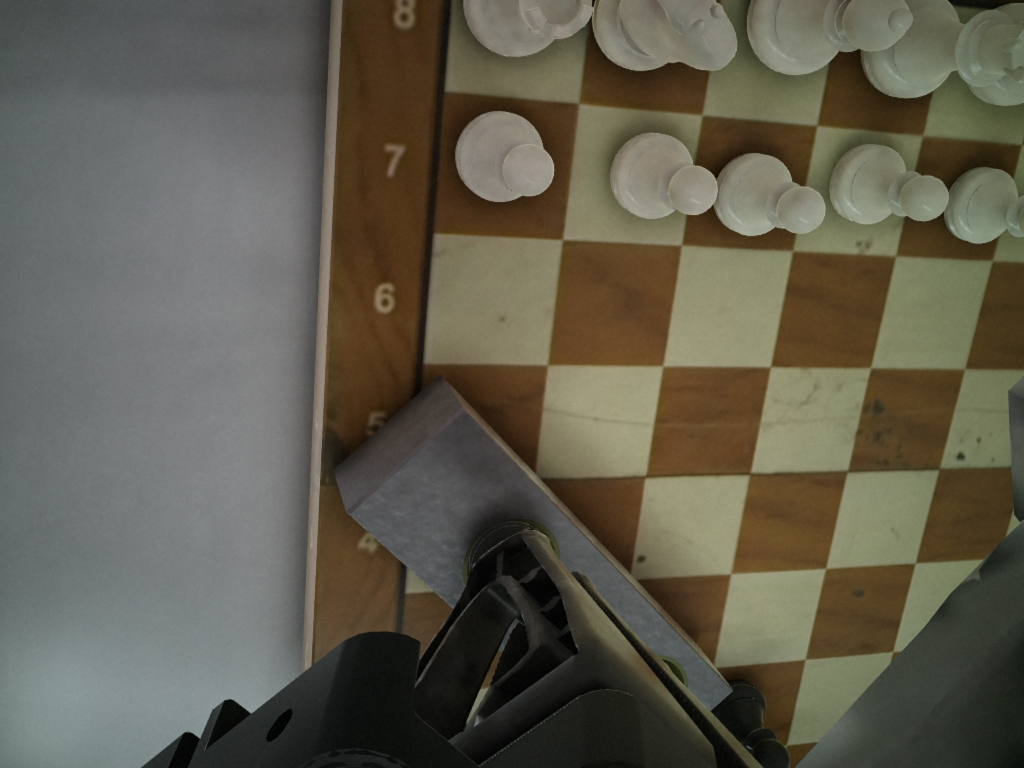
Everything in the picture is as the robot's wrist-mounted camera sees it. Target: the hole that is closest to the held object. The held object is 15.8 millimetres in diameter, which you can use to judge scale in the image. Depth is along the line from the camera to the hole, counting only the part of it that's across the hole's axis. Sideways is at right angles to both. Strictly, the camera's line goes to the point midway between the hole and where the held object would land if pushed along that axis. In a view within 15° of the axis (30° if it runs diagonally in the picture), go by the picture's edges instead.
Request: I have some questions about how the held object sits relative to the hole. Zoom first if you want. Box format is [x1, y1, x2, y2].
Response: [420, 450, 630, 660]
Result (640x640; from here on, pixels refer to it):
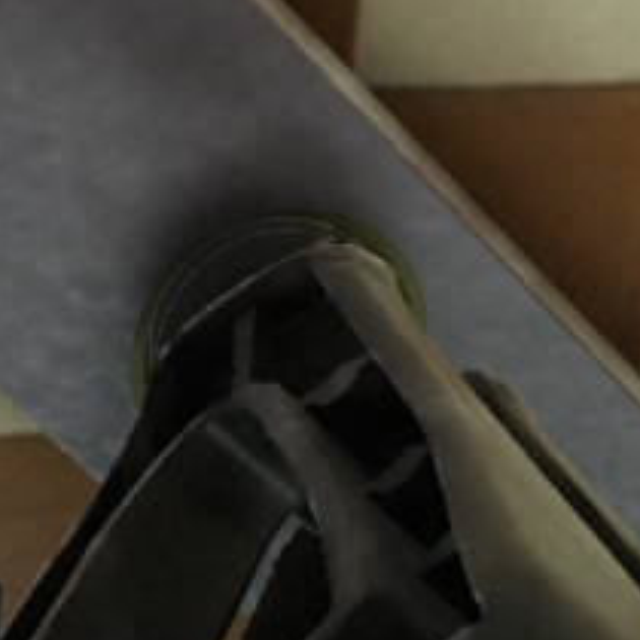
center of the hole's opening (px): (280,349)
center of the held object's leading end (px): (273,337)
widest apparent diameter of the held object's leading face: 259 px
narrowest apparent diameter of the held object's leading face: 237 px
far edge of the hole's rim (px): (338,450)
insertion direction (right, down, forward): [-0.28, -0.33, 0.90]
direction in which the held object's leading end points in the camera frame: [-0.20, -0.18, 0.96]
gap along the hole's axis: 3.0 mm
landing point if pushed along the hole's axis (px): (260,314)
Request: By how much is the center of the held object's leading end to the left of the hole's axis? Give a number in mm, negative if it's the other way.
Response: 0.0
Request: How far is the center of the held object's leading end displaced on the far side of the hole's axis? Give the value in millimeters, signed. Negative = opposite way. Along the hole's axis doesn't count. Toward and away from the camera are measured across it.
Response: -3.0
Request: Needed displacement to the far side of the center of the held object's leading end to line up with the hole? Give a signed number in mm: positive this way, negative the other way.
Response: +3.0
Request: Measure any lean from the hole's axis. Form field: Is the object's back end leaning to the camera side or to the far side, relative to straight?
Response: The back end leans 10.5° to the camera side.
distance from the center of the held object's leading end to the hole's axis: 3.0 mm
